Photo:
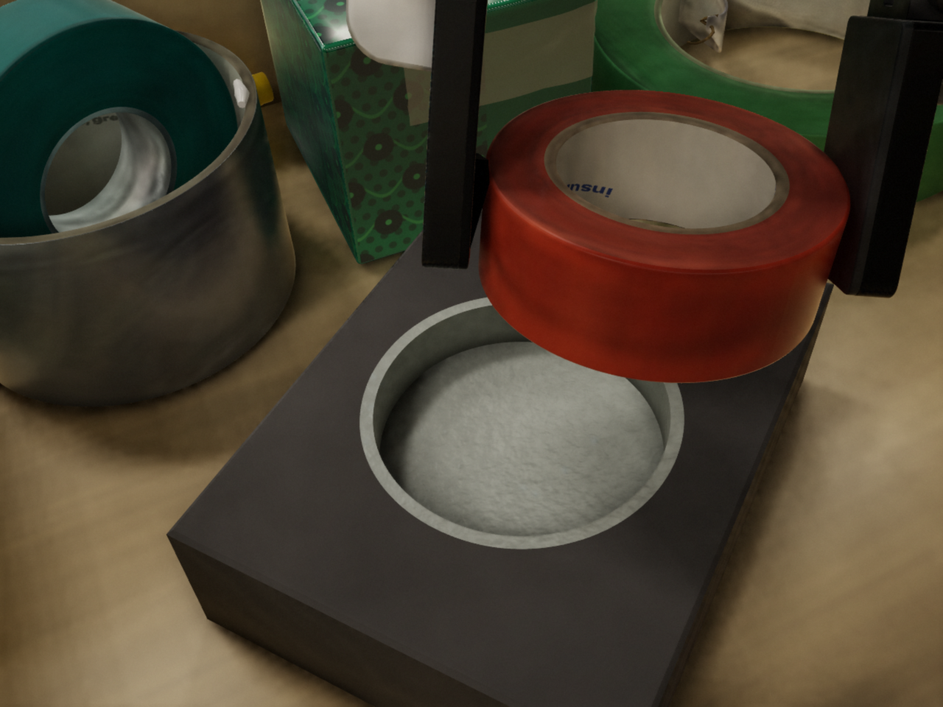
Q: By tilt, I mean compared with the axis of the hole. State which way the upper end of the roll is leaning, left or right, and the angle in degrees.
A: Right, 4 degrees

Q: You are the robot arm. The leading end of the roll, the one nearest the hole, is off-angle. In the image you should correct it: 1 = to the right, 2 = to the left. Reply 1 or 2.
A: 1

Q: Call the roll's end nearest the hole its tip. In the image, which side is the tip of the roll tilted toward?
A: Left

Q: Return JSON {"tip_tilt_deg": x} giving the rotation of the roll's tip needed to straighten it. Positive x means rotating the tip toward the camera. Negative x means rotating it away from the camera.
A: {"tip_tilt_deg": -9}

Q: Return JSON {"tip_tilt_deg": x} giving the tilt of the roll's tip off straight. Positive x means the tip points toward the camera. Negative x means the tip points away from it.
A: {"tip_tilt_deg": 9}

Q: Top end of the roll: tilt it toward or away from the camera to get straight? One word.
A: toward

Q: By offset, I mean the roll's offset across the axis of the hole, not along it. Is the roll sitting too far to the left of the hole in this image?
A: No

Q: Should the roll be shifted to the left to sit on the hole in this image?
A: Yes

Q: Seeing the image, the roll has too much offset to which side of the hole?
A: The right

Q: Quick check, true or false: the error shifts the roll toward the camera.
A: False
